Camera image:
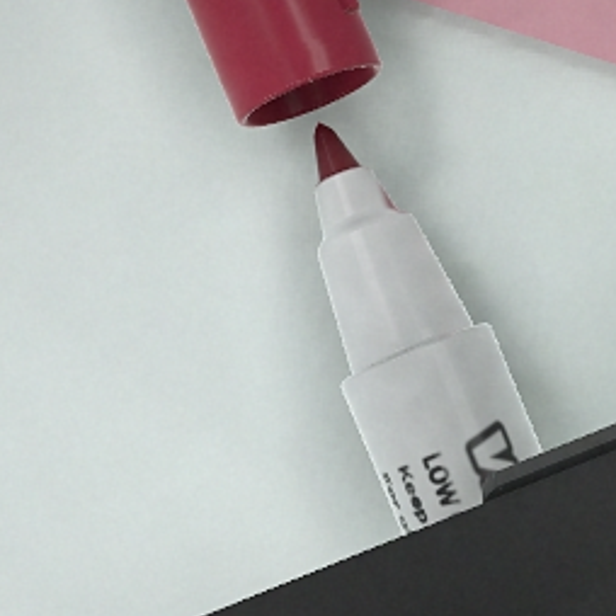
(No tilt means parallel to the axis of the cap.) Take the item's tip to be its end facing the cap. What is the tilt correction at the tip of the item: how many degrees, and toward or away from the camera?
6° toward the camera
